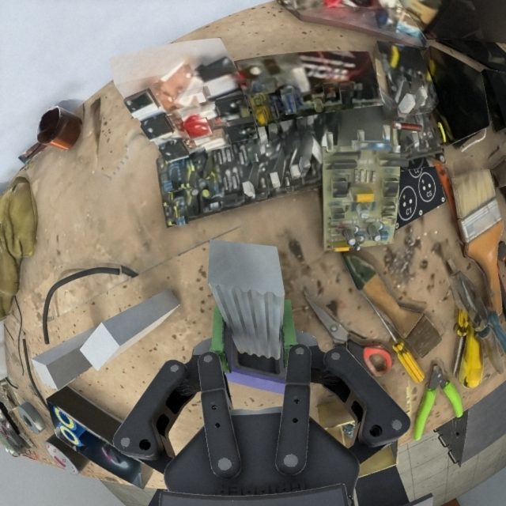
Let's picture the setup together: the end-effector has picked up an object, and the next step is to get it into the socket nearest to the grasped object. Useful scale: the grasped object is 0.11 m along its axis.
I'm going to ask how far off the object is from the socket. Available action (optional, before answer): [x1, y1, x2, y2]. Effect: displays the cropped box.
[140, 230, 380, 470]
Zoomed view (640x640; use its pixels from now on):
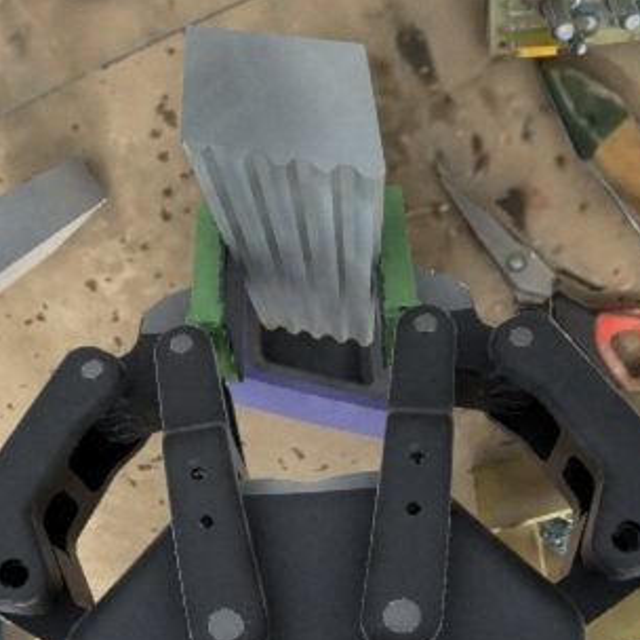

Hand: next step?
Swing the object's back end 7° right and 15° away from the camera, pivoting on its leading end. Move the object 3 mm right and 9 mm towards the camera. Then push it straight in.
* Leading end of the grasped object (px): [312, 295]
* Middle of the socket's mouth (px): [313, 333]
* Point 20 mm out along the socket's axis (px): [321, 301]
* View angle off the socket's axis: 30°
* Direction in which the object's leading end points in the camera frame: [0.08, 0.62, 0.78]
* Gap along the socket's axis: 7 mm
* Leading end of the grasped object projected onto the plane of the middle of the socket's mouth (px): [309, 307]
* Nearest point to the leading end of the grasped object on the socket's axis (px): [316, 322]
